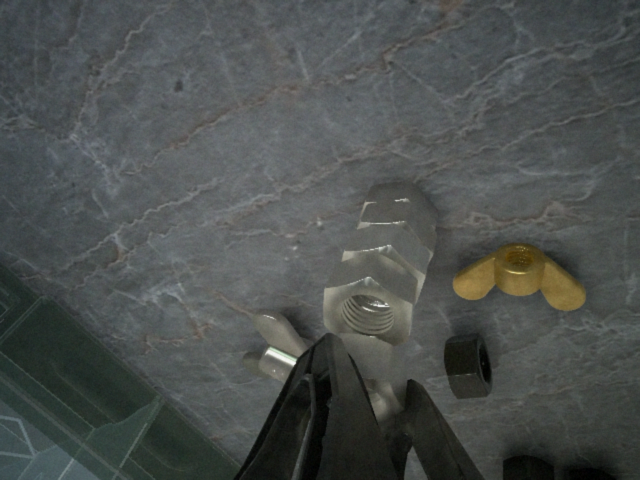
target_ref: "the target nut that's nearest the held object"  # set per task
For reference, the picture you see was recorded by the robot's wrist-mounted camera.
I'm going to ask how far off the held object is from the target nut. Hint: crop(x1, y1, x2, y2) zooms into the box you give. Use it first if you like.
crop(270, 260, 450, 440)
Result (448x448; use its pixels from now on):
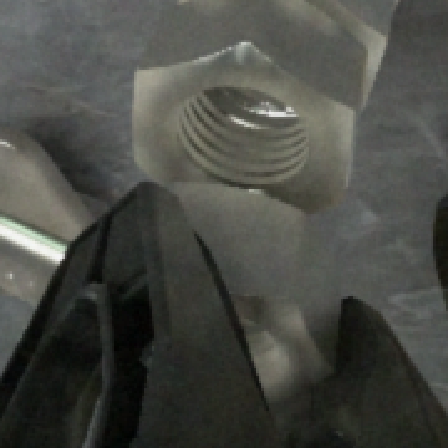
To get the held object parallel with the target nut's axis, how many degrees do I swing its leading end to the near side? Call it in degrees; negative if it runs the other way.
-9
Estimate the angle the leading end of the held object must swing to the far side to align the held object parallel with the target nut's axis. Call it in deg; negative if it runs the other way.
9
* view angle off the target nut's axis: 44°
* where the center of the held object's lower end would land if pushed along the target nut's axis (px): (230,221)
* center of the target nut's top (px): (239,147)
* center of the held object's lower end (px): (223,246)
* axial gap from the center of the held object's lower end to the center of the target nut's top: 3.7 mm
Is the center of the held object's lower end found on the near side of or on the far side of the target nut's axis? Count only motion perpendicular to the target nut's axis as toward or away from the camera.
far side
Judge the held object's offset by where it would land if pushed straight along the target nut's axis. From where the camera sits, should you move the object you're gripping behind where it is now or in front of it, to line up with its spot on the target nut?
In front
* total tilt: 10°
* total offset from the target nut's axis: 11.5 mm
